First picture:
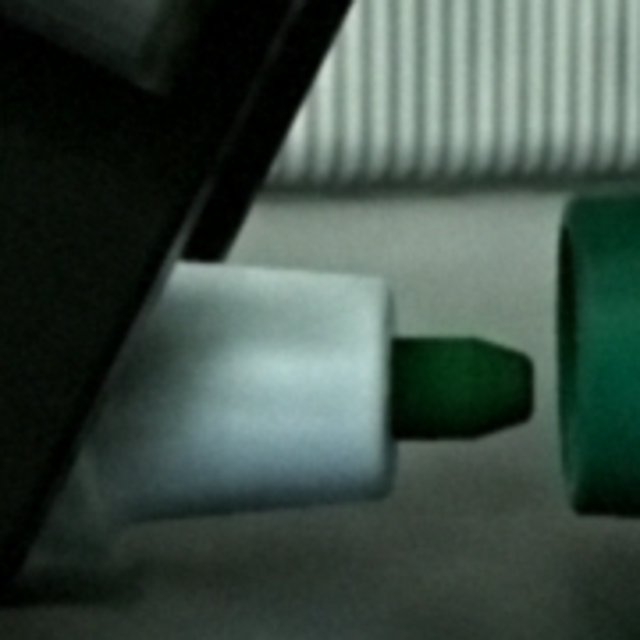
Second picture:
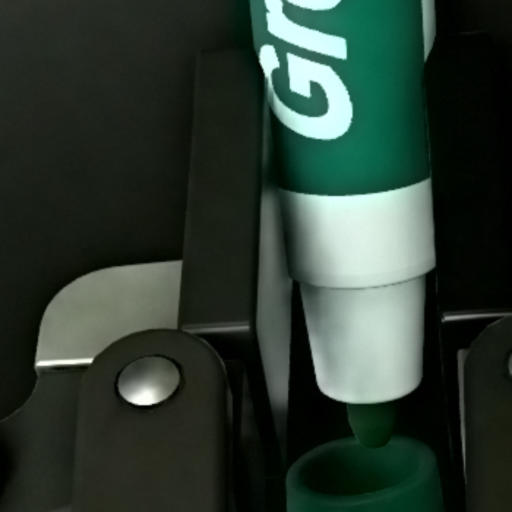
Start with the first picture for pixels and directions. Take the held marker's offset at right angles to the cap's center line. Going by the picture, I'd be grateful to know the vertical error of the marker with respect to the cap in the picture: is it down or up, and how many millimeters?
Down, 2 mm
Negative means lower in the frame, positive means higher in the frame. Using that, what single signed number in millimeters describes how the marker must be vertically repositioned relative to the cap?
+2 mm
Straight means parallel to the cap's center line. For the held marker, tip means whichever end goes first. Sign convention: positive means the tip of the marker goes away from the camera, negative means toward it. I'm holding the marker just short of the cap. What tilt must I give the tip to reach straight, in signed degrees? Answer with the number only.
4
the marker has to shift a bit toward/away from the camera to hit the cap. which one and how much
toward, 2 mm
